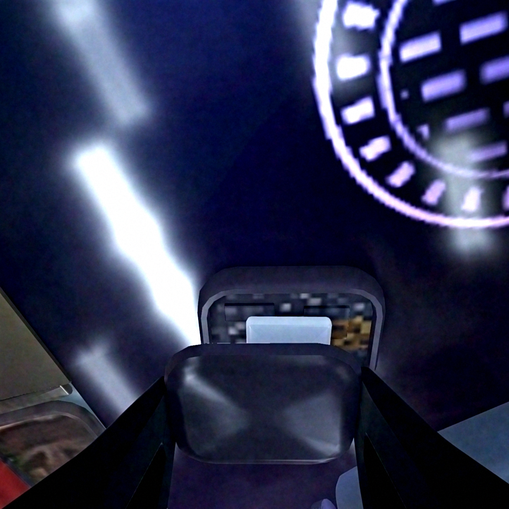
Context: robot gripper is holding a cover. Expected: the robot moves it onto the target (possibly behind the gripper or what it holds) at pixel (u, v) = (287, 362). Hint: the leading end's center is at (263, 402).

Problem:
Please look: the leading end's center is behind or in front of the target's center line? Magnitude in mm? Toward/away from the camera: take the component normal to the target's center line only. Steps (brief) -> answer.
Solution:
Leading end at (263, 402), target at (287, 362)
Gap along the axis ≈ 10.8 mm
Pushed straight on, it lands at (263, 367)
Its miss has a component of 4.6 px away from the viewer
Scale that way ≈ 2.92 px/mm
Offset = 4.6 / 2.92 = 1.6 mm
So: behind, 1.6 mm

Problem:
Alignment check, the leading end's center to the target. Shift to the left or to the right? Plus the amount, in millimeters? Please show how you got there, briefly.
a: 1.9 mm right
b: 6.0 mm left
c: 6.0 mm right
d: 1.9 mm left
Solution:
Leading end at (263, 402), target at (287, 362)
Gap along the axis ≈ 10.8 mm
Pushed straight on, it lands at (263, 367)
Its miss has a component of 24.7 px to the left
Scale that way ≈ 4.09 px/mm
Offset = 24.7 / 4.09 = 6.0 mm
So: c

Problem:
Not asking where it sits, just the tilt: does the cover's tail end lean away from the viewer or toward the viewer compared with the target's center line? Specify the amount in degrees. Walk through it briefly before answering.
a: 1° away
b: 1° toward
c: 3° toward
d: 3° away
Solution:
If it were straight, the cover would be seen about 50° from end-on
It's seen about 47° from end-on
Its tail end leans 50 - 47 = 3° toward the viewer, so its leading end points away from the viewer
So: c

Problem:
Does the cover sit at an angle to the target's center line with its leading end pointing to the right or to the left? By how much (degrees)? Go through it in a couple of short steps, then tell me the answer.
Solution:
Leading end at (263, 402)
10 mm back along its center line: (262, 439)
If it were straight, that would be at (262, 441)
The difference has a component of 0.0 px to the right
At about 4.79 px/mm, that's 0.0 / 4.79 = 0.0 mm
Its tail end leans asin(0.0 / 10) = 0° that way
So: 0°

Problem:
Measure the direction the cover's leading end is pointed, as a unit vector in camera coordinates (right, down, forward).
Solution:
[0.02, -0.50, 0.87]
